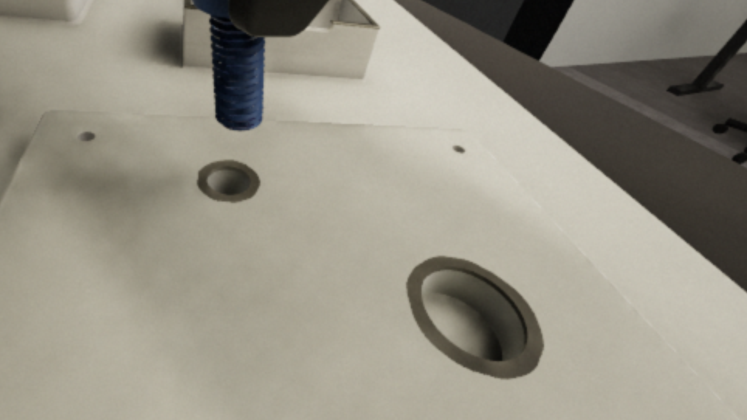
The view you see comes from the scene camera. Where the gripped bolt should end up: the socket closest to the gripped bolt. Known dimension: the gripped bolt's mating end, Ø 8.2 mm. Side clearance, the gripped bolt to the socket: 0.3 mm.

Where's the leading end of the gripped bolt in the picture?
x=239, y=117

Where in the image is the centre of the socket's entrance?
x=229, y=180

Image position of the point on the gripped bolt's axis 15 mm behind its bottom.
x=237, y=36

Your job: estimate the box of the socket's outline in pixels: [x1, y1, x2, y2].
[206, 166, 250, 194]

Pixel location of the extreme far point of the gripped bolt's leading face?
x=240, y=104

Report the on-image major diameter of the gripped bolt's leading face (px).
47 px

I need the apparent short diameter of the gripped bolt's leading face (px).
28 px

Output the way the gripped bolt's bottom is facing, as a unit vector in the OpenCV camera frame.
[-0.05, 0.73, 0.68]

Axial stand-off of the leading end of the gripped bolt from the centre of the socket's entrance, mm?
15.8 mm

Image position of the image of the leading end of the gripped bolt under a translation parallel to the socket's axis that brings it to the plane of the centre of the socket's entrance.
x=230, y=185

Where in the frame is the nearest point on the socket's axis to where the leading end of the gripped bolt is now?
x=237, y=112

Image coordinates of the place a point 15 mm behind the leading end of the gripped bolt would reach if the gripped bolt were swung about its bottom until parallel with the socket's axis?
x=249, y=34

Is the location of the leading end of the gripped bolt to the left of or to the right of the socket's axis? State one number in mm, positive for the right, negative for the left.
+0.5

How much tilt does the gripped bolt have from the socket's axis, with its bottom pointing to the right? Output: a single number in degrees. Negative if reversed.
+7

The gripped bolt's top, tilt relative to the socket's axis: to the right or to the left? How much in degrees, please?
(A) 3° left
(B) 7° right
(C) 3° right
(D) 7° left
D

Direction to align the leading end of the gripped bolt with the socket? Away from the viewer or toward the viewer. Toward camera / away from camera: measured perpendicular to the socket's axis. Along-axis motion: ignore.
Away

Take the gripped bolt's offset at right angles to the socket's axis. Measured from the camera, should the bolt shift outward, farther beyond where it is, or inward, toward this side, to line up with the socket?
Outward

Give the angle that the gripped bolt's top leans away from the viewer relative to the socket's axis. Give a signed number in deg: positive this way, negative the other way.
-5
